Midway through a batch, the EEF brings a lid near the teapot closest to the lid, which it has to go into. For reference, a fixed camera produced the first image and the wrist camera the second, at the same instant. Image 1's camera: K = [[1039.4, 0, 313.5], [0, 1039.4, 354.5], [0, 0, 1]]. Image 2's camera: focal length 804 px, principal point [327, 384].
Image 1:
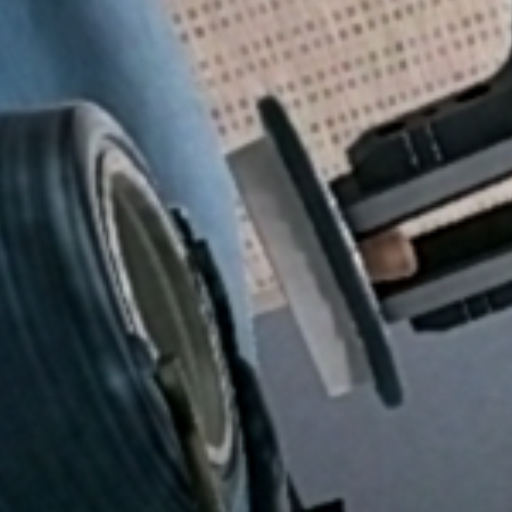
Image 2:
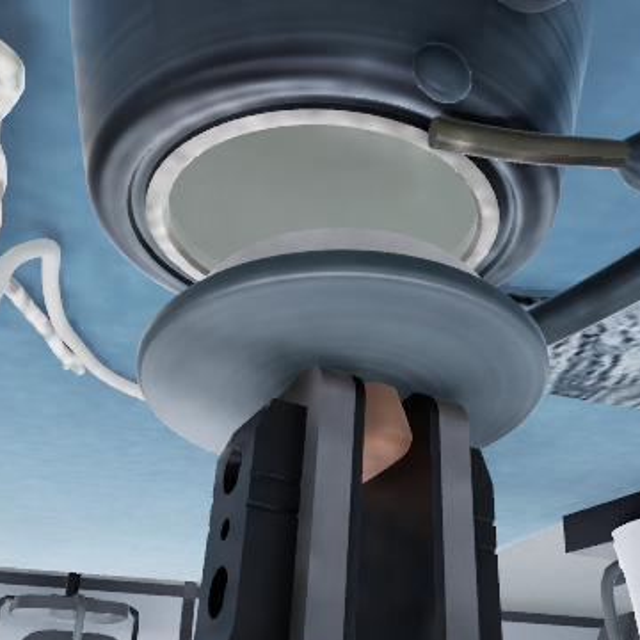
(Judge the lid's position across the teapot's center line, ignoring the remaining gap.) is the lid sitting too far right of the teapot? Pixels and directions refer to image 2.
yes

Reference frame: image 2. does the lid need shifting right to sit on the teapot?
no

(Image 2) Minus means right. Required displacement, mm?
3.8 mm

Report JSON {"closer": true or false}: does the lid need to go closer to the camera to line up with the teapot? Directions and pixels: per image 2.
{"closer": false}

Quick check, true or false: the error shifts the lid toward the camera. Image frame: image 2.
True

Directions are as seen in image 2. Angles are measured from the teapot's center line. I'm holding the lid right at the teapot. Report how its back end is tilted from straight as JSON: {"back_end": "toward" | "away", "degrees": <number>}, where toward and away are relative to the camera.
{"back_end": "toward", "degrees": 7}
